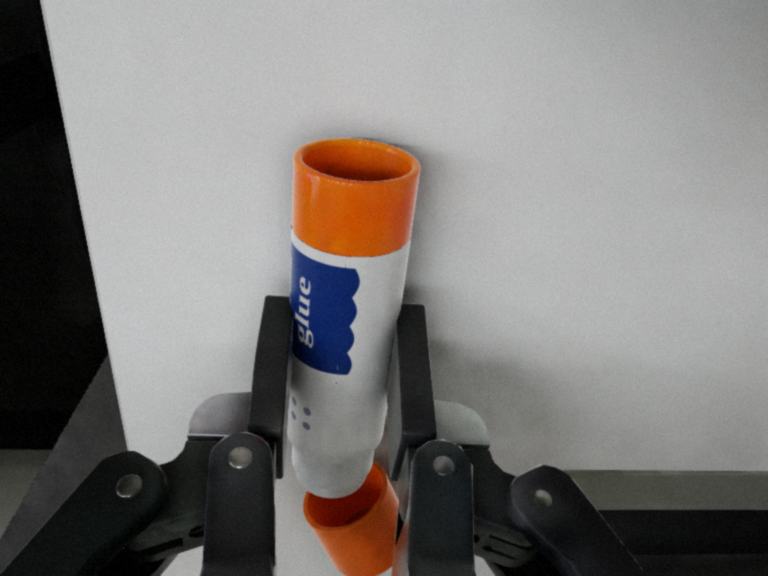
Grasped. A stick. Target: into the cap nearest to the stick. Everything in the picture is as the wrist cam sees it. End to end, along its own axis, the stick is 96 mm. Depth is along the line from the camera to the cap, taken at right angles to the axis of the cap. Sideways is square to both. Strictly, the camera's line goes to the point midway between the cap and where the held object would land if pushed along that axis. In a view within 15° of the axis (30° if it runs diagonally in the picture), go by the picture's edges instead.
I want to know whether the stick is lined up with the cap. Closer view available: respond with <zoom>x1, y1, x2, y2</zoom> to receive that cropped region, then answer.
<zoom>50, 186, 440, 576</zoom>
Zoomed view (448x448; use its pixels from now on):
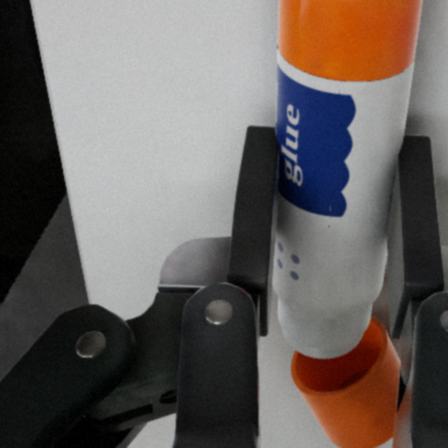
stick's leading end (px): (323, 324)
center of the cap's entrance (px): (338, 351)
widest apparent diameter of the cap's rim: 95 px
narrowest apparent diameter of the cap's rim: 66 px
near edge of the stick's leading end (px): (337, 357)
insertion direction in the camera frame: [0.32, 0.82, 0.48]
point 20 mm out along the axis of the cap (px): (310, 299)
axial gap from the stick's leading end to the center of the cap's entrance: 10.7 mm
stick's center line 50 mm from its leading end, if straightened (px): (241, 173)
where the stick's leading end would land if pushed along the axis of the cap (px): (338, 352)
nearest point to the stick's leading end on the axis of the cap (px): (323, 324)
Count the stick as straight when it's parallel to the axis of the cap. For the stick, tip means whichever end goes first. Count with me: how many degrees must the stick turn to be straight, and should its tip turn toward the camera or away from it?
12 degrees, toward the camera.
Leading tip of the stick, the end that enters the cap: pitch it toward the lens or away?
Toward the lens
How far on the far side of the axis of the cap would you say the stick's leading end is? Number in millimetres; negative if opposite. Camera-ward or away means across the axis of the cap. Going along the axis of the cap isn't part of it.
-0.1
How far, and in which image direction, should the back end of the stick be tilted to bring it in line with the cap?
22° to the left
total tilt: 25 degrees
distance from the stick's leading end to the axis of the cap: 0.1 mm
